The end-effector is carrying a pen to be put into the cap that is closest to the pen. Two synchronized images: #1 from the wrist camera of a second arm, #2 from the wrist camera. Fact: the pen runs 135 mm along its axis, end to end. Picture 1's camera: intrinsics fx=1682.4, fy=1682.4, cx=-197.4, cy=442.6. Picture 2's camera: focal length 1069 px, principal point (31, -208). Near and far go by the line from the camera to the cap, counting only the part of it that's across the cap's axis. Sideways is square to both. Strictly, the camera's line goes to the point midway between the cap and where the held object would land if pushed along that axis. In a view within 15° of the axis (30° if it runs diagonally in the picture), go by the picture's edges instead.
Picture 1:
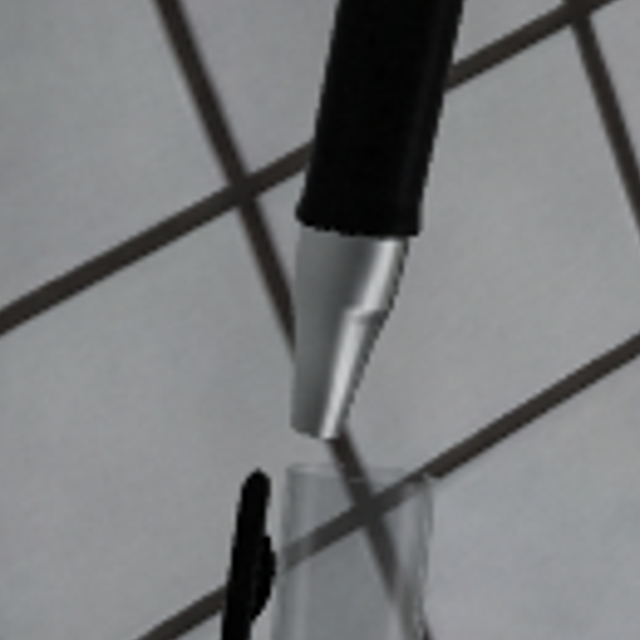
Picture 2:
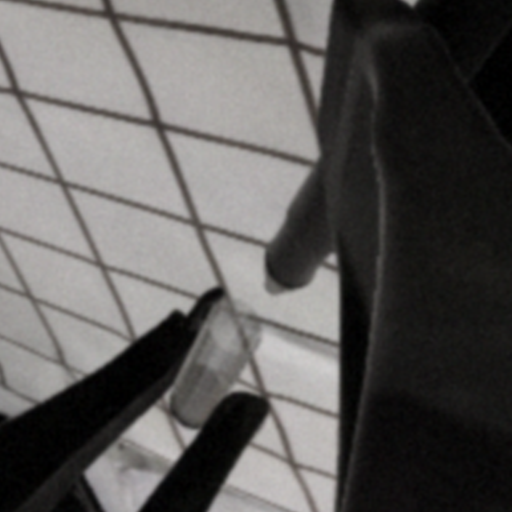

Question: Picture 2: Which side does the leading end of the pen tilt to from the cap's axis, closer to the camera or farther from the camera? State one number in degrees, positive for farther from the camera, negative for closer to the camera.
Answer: +9.2

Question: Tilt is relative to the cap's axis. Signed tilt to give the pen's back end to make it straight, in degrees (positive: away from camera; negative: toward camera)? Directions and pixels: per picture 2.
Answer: +9.2°

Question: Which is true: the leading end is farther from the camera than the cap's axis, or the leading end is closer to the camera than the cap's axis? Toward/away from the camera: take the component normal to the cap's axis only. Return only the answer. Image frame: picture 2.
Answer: farther

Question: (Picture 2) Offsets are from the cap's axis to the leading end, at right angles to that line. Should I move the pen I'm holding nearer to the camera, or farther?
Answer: I should move it nearer.

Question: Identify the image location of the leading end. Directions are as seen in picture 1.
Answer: (314, 435)

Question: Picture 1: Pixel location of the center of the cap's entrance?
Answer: (360, 472)

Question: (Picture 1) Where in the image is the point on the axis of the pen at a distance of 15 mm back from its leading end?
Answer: (354, 232)

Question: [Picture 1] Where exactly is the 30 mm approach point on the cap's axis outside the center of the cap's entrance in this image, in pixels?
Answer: (402, 17)

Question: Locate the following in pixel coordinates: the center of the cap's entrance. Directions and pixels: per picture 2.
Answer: (234, 326)

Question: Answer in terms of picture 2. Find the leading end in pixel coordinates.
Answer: (273, 285)

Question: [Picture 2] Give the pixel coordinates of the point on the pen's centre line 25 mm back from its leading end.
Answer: (300, 245)

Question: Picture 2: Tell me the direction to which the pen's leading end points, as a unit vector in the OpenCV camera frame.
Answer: [0.00, 0.62, 0.79]

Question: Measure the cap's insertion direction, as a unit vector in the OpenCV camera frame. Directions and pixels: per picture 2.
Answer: [-0.08, 0.72, 0.69]

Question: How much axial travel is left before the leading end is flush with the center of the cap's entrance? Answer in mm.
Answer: 1.4 mm

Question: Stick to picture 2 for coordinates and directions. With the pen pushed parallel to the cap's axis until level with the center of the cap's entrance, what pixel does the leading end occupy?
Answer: (271, 288)

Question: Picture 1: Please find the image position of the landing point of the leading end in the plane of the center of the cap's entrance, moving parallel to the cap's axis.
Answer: (313, 453)

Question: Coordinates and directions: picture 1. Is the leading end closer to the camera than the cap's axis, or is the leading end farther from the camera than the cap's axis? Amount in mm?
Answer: 9.7 mm farther

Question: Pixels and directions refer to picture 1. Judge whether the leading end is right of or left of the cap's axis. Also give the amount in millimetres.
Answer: 3.2 mm left

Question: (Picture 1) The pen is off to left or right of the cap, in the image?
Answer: Left

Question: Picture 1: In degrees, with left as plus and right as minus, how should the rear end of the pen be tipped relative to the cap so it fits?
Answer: +5.7°

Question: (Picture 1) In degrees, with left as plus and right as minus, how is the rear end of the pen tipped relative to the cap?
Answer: -5.7°
